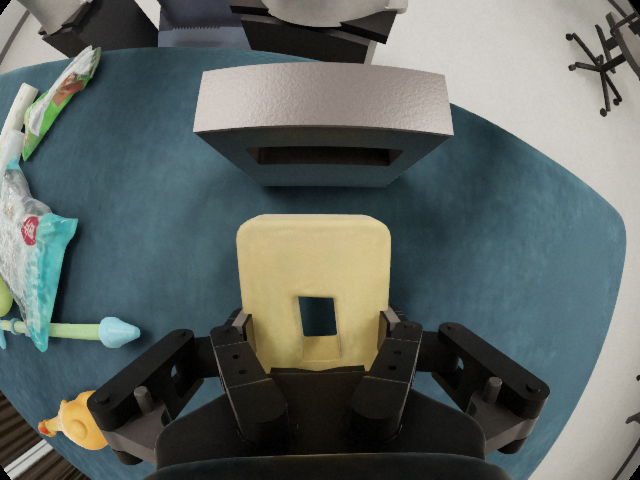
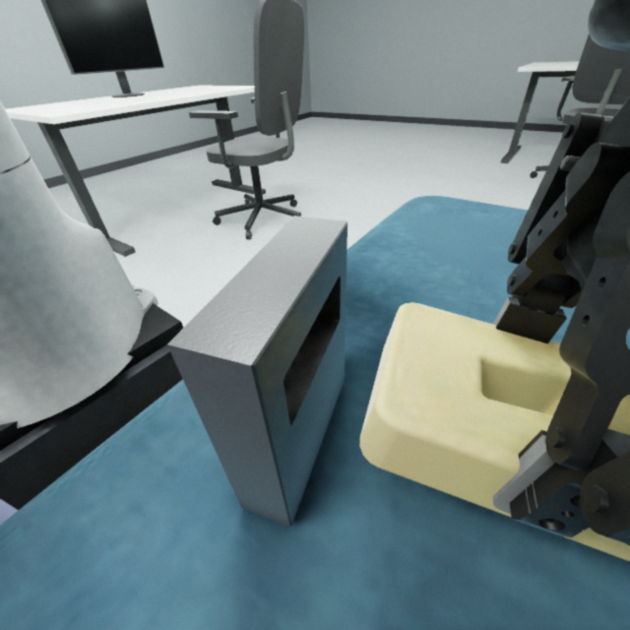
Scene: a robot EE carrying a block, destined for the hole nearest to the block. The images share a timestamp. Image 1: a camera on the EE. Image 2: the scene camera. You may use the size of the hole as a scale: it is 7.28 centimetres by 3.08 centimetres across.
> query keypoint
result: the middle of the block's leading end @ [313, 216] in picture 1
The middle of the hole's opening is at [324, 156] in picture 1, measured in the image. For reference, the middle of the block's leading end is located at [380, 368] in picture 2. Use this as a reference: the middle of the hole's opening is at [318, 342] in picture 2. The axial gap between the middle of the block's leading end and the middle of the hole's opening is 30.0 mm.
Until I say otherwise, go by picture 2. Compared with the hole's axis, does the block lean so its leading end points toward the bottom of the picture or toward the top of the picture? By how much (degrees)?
Up, 6.4°
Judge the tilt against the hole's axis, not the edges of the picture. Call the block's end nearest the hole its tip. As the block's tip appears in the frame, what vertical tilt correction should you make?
Tip tilted down
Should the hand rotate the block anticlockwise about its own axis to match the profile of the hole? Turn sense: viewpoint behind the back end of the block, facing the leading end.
Yes
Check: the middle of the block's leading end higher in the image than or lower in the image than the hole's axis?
Lower
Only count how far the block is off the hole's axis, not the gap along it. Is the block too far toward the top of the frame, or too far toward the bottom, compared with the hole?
Too far toward the bottom
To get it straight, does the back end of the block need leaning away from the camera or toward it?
Toward the camera
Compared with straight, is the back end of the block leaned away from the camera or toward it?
Away from the camera
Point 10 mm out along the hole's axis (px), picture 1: [324, 175]
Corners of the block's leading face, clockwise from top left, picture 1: [243, 219], [256, 214], [370, 214], [384, 220]
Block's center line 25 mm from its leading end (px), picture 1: [313, 265]
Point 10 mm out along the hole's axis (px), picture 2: [339, 347]
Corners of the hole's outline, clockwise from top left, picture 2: [340, 273], [340, 319], [290, 428], [283, 379]
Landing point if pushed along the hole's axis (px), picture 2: [315, 353]
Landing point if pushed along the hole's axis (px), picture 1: [314, 157]
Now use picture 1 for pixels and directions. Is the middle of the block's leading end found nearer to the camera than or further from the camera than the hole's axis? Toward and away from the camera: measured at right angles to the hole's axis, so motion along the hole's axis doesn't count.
Further
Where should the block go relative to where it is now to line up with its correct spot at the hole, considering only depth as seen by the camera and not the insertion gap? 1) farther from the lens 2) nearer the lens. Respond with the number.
2
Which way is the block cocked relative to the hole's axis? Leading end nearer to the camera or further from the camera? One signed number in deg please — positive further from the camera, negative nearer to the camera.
-9.4
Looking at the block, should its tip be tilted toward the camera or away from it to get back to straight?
away
